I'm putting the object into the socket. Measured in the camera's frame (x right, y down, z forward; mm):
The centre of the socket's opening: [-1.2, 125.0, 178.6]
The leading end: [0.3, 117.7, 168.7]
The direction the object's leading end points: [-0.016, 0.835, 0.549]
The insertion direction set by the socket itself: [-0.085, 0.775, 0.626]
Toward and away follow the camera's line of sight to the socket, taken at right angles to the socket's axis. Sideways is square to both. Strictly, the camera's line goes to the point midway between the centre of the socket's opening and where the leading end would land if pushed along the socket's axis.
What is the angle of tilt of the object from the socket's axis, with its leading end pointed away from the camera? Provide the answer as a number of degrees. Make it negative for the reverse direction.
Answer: -4

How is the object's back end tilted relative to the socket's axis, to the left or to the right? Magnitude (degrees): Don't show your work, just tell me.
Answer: 5° left

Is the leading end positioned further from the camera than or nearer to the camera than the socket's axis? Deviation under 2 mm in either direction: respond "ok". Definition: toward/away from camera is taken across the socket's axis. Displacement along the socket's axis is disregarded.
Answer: Nearer

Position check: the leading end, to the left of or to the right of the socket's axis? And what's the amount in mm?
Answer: 1.3 mm right
